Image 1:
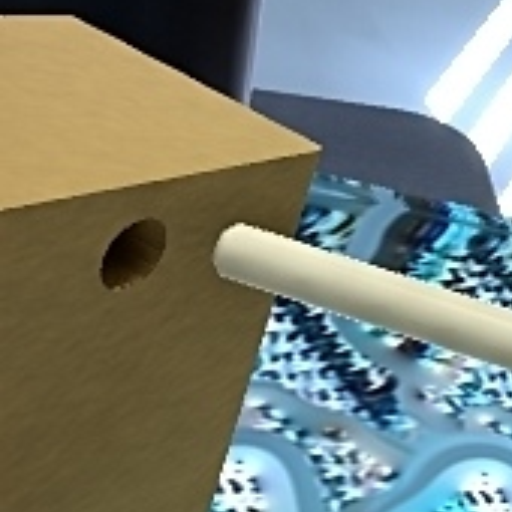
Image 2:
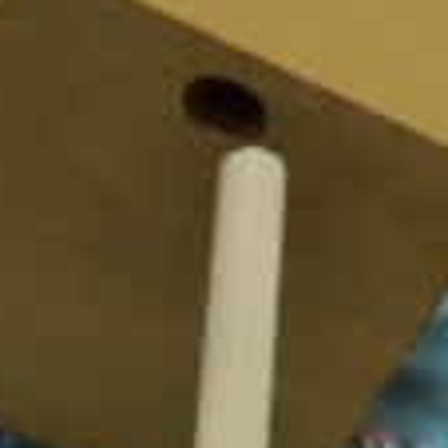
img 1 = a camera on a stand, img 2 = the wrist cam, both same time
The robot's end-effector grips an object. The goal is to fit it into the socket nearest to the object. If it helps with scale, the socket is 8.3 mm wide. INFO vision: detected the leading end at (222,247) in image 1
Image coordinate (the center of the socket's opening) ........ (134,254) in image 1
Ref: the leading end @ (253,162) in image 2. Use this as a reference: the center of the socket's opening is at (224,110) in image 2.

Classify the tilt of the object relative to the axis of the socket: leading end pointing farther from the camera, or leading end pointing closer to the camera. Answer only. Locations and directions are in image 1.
closer
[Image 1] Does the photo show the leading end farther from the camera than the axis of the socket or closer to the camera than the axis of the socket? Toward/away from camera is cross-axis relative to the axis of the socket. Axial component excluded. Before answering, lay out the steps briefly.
Image 1: leading end at (222,247), socket at (134,254)
Image 2: leading end at (253,162), socket at (224,110)
Let g be the gap along the axis, d the offset away from image 1's camera, and s the offset downward in image 1
s ≈ -5.0 mm
In image 1 it looks 6.4 mm out along the axis: 0.83 g + 0.56 d + 0.01 s = 6.4
In image 2 it looks 4.3 mm across the axis (right is positive): 0.85 d - 0.52 s = 4.3
Solving: g = 6.4 mm, d = 2.0 mm
Final answer: farther
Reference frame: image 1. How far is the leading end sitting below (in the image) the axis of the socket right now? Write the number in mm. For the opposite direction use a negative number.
-5.0
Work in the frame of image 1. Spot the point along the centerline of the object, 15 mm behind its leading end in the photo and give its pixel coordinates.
(361,291)
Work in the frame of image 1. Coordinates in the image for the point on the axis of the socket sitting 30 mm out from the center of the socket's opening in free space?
(375,388)
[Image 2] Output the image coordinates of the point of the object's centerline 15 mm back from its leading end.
(243,297)
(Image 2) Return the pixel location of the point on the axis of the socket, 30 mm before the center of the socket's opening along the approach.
(111,364)
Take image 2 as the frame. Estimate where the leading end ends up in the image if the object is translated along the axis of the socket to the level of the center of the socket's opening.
(276,109)
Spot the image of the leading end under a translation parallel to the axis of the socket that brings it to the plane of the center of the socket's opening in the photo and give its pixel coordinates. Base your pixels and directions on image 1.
(173,219)
